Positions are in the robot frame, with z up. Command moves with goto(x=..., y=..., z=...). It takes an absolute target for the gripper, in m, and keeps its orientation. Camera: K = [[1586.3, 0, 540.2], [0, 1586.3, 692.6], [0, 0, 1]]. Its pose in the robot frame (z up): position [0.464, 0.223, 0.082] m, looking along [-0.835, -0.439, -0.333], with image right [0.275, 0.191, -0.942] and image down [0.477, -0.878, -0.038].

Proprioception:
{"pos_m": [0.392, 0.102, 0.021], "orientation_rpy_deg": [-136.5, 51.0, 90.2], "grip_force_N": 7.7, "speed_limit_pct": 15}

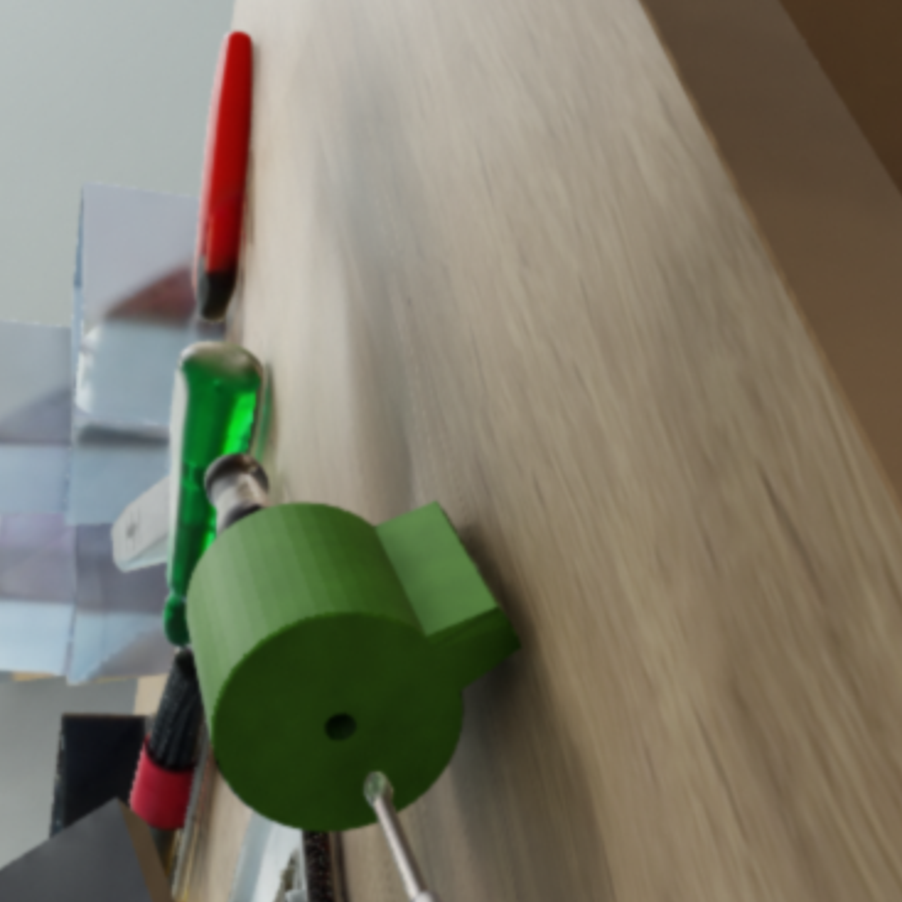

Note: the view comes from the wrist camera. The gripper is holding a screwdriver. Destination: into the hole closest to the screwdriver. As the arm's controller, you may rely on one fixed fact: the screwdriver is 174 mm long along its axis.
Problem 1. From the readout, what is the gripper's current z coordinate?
0.021 m
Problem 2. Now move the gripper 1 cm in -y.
goto(x=0.392, y=0.092, z=0.021)
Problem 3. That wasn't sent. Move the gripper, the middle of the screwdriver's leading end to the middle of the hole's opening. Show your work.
Now at [0.392, 0.102, 0.021]
Move by [-0.012, 0.002, 0.004]
x: 0.392 - 0.012 = 0.380
y: 0.102 + 0.002 = 0.104
z: 0.021 + 0.004 = 0.025
Answer: goto(x=0.380, y=0.104, z=0.025)
